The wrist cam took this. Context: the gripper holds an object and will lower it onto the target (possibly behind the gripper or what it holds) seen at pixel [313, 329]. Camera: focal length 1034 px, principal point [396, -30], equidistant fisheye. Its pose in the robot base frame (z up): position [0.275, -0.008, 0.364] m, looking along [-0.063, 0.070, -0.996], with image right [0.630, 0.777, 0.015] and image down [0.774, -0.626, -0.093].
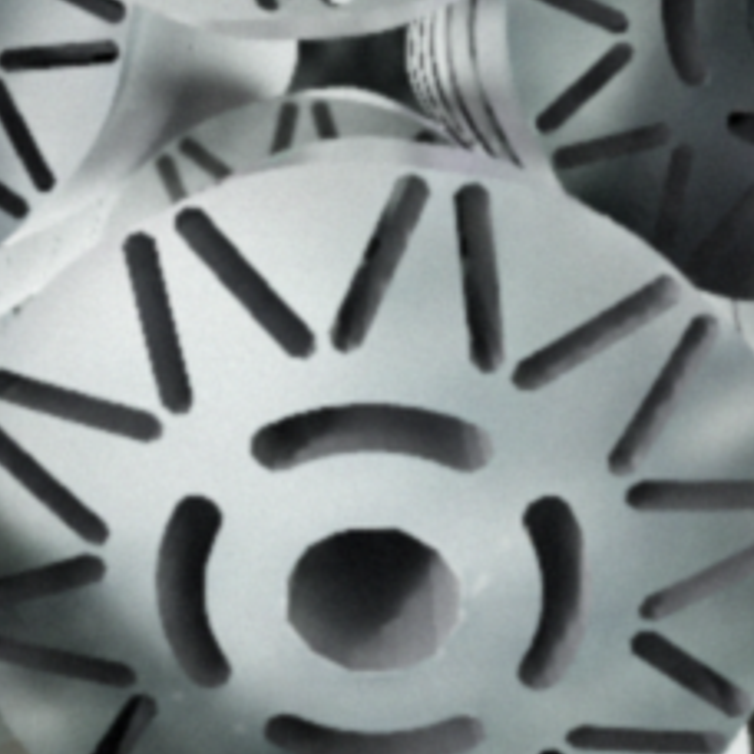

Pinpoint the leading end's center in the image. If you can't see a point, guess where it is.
[379, 444]
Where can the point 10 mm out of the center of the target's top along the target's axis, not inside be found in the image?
[309, 345]
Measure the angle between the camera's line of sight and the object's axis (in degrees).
20
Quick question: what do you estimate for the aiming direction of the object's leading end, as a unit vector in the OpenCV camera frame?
[0.00, 0.11, 0.99]
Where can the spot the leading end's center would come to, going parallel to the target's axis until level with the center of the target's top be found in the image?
[379, 351]
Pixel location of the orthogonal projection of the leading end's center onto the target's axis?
[291, 415]
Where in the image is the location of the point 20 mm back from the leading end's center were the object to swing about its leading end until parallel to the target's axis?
[379, 512]
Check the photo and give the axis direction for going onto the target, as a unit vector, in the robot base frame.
[0.00, 0.00, -1.00]
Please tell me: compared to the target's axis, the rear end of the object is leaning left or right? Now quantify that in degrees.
1 deg left
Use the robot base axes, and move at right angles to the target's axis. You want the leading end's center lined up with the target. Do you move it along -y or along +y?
-y
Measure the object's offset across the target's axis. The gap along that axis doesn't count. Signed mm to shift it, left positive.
10.8 mm
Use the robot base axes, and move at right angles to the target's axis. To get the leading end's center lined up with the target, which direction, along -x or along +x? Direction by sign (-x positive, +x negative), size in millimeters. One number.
9.4
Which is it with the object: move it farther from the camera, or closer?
Move it closer to the camera, 2.3 mm.
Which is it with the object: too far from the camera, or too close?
Too far from the camera, 2.3 mm.
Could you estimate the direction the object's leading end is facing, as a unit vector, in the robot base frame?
[0.02, 0.00, -1.00]
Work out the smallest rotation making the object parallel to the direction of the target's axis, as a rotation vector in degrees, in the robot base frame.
[0, 1, 0]
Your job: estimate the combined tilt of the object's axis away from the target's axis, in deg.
1
